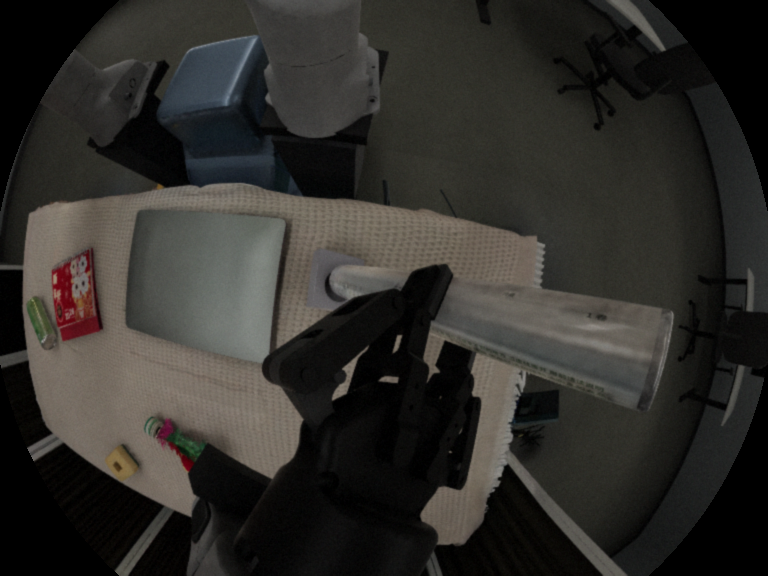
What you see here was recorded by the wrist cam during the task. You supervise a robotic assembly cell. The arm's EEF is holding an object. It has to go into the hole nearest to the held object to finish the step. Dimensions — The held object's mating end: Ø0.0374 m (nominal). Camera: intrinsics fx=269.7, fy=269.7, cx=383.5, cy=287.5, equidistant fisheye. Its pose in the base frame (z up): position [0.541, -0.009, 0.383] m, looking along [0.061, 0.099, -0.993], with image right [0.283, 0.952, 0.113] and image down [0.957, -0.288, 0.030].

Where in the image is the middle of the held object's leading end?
(343, 280)
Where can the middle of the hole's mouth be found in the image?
(339, 286)
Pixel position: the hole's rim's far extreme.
(352, 282)
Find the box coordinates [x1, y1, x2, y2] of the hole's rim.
[324, 270, 353, 302]
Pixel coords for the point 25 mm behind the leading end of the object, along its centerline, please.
(351, 282)
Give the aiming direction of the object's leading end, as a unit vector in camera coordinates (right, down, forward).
[-0.49, -0.12, 0.87]
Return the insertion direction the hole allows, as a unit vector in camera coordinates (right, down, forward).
[-0.58, 0.11, 0.81]
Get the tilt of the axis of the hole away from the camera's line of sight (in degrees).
27
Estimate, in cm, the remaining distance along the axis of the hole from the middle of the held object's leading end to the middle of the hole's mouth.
Hard to tell at this size: probably 0.00 to 1.40 cm. A closer look would settle it.
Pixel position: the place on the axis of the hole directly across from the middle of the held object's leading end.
(342, 285)
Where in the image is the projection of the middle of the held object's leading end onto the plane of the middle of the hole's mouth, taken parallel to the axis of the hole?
(340, 281)
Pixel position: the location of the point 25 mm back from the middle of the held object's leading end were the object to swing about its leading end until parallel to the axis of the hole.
(353, 277)
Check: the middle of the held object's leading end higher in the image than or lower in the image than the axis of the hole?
Higher
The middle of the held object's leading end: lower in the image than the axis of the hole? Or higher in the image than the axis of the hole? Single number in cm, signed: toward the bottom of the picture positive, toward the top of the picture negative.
-0.55
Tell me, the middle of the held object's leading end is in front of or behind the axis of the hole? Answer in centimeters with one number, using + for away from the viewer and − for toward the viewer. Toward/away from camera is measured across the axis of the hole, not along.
0.36
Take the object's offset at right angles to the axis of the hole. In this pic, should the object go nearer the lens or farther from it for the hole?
Nearer
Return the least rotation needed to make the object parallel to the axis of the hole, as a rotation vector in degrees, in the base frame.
[-10, -9, 6]
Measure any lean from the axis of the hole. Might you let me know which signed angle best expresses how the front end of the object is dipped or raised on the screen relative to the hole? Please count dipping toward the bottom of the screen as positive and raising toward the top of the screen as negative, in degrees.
-11°
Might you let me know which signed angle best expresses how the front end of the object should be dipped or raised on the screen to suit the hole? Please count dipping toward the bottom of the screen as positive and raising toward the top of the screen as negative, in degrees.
+11°
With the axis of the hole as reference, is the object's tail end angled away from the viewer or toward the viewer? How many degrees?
10 degrees toward
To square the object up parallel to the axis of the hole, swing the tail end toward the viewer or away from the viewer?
Away
